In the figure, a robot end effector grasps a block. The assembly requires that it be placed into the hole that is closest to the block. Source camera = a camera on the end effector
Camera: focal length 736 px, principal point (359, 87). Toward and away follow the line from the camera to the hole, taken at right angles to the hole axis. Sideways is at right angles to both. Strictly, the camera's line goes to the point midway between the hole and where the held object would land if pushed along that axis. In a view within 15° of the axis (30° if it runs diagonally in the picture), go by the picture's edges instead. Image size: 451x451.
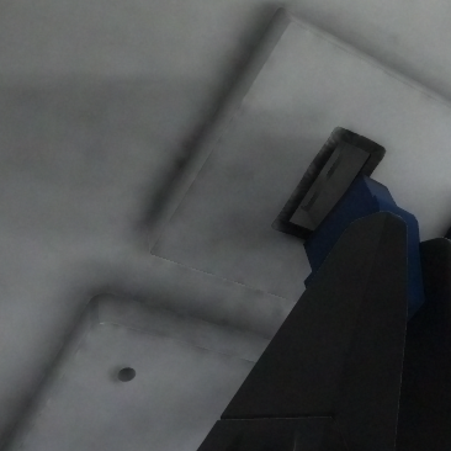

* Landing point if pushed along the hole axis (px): (338, 204)
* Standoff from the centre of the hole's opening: 4 mm
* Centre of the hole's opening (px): (330, 188)
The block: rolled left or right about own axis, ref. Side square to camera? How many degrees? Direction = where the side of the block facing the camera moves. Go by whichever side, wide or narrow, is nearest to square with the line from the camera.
33° left
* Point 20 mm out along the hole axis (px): (365, 247)
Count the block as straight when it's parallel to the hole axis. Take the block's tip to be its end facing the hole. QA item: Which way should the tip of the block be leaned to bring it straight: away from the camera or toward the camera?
The tip should be leaned 2° away from the camera.
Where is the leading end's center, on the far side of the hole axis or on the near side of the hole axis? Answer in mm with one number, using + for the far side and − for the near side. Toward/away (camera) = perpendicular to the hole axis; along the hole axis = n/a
4
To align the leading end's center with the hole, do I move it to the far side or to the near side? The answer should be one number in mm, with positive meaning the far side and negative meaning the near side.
-4
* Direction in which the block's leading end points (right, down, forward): [-0.27, -0.45, 0.85]
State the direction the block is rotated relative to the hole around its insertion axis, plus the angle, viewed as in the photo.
clockwise, 3°
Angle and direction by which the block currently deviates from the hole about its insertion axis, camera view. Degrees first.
3° clockwise
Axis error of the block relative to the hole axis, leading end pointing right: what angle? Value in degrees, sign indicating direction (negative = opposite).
5
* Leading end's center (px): (344, 215)
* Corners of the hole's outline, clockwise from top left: (341, 139), (372, 154), (319, 235), (287, 222)
